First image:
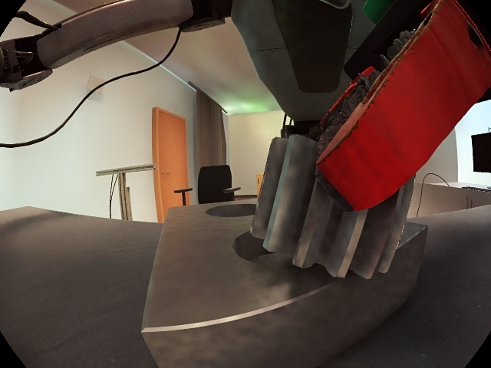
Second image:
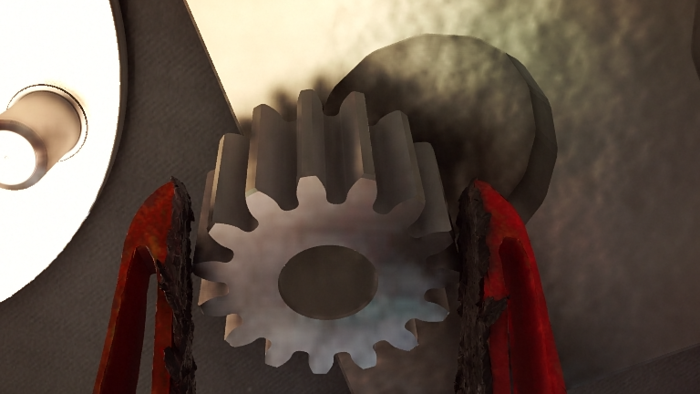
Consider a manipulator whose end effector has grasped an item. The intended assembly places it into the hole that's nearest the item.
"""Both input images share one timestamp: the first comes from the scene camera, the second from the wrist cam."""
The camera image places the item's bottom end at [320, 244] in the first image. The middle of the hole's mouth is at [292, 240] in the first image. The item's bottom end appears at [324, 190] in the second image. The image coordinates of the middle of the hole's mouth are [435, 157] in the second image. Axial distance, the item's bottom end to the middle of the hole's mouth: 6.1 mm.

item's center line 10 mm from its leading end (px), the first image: [330, 211]
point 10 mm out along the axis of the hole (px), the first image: [292, 215]
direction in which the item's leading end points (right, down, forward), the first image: [-0.22, 0.97, 0.07]
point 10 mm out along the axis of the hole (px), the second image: [443, 174]
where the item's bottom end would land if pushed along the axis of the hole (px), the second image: [323, 179]
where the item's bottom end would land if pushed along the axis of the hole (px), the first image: [319, 262]

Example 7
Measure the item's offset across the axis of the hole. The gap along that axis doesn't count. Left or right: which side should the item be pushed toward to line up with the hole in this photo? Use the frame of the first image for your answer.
left

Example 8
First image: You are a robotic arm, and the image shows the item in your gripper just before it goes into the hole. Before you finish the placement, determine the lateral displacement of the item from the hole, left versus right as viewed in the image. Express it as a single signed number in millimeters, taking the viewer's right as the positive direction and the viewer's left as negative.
+9.7 mm

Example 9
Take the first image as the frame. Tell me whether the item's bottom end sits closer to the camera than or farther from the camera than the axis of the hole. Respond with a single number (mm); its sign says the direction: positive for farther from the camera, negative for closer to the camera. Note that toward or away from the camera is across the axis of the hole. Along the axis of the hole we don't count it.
-19.2

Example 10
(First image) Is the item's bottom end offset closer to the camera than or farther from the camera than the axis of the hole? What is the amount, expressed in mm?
19.2 mm closer

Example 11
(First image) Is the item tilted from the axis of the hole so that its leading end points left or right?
left

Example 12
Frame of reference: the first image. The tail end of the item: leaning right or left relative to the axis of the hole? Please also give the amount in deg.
15 degrees right
